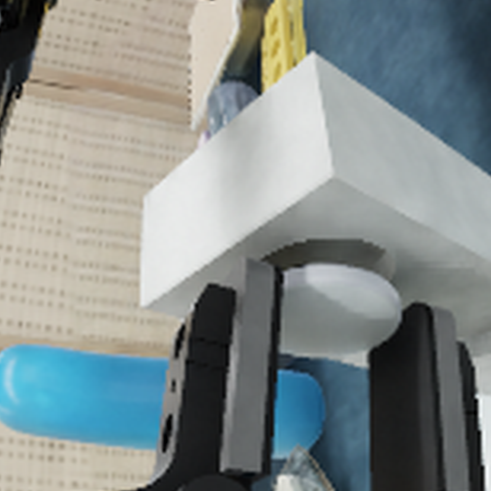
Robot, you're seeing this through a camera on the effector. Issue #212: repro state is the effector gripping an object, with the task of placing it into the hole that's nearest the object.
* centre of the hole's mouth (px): (320, 278)
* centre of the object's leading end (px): (322, 289)
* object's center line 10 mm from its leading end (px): (324, 334)
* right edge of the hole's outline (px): (395, 268)
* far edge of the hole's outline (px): (325, 310)
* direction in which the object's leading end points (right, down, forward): [-0.03, -0.77, 0.64]
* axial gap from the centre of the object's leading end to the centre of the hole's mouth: 3 mm
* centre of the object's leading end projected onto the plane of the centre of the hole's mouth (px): (320, 274)
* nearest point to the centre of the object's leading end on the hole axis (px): (322, 293)
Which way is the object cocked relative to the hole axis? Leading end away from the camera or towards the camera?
away
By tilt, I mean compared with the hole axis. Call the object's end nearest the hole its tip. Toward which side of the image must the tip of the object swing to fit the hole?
Left
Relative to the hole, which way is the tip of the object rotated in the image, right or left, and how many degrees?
Right, 5 degrees
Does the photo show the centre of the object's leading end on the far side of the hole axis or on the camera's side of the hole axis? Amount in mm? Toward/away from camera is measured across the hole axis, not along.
camera's side, 2 mm
